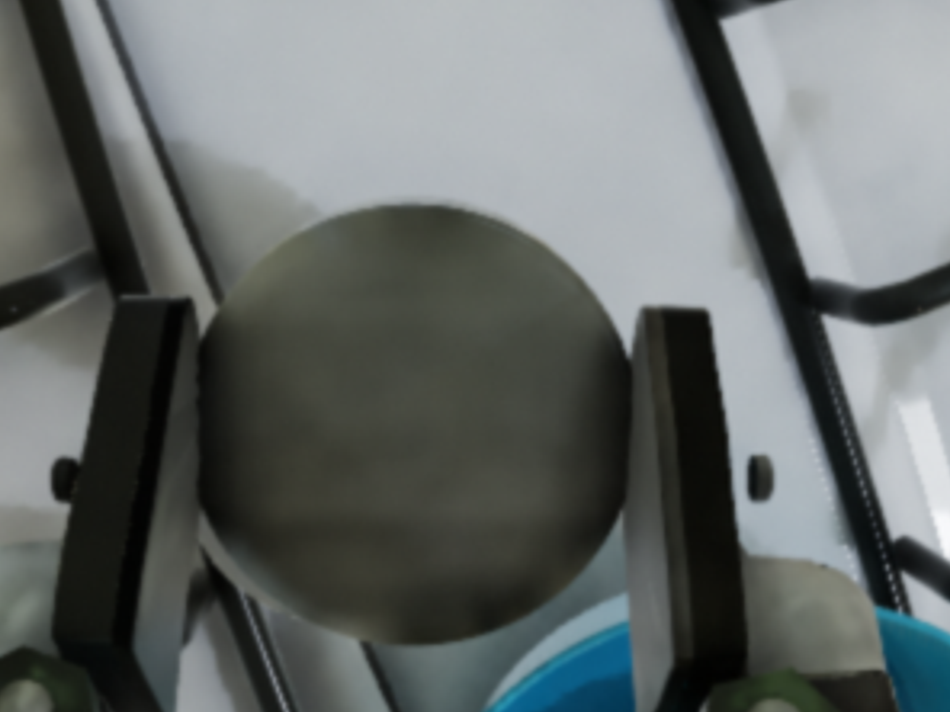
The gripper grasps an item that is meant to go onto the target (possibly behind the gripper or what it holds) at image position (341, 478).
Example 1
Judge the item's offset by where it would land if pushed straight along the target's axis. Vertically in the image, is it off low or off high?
High
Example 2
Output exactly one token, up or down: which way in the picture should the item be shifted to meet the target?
down
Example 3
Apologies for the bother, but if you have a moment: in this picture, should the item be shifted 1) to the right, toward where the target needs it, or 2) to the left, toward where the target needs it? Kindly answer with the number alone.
2
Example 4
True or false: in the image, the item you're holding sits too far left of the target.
False
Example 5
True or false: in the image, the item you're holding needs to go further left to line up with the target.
True
